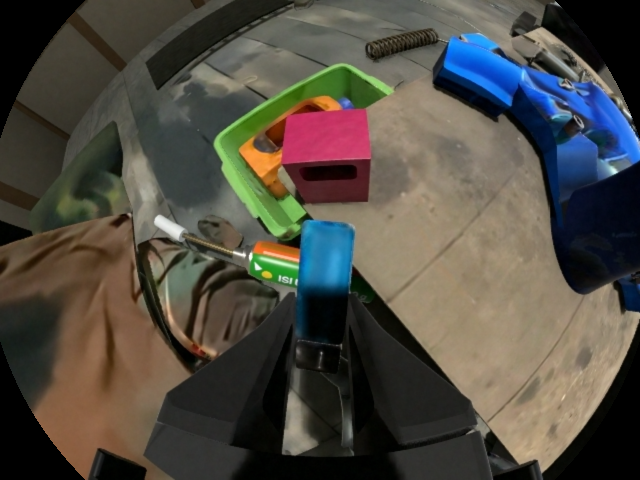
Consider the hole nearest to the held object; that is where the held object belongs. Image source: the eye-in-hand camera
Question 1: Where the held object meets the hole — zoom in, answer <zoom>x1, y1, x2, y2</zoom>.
<zoom>200, 130, 510, 440</zoom>
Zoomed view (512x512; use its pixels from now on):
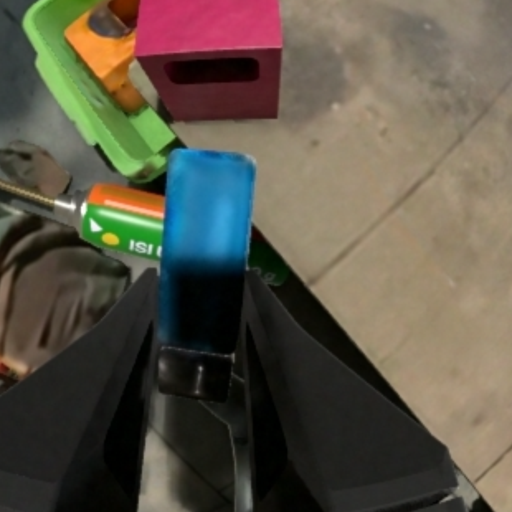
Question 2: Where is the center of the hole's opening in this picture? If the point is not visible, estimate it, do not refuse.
(212, 71)
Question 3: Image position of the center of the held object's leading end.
(214, 151)
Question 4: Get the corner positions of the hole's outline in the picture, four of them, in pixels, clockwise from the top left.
(160, 62), (259, 56), (260, 81), (172, 85)
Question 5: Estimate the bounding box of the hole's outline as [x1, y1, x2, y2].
[160, 56, 260, 85]
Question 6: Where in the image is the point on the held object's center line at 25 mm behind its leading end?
(206, 237)
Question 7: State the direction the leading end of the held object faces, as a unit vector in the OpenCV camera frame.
[0.09, -1.00, -0.01]
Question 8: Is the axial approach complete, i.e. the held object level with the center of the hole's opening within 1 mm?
no
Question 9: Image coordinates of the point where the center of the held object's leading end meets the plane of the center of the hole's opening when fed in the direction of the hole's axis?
(215, 66)
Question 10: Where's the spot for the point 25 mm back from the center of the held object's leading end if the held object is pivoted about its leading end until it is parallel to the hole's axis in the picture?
(212, 238)
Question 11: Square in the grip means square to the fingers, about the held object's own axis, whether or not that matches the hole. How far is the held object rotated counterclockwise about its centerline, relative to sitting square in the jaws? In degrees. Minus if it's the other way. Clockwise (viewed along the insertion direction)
8
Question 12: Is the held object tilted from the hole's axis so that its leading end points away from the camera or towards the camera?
towards
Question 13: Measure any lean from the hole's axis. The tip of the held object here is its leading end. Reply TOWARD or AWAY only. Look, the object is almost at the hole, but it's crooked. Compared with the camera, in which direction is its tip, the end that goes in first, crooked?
TOWARD
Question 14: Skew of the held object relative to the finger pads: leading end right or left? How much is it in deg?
4° right
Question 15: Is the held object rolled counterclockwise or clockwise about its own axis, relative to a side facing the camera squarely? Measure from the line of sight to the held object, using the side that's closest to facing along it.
counterclockwise
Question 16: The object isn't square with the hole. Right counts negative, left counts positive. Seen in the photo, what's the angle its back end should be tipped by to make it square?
-4°
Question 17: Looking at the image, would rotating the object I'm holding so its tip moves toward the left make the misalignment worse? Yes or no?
No
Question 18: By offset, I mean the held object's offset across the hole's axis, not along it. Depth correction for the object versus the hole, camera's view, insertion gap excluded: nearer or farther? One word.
farther
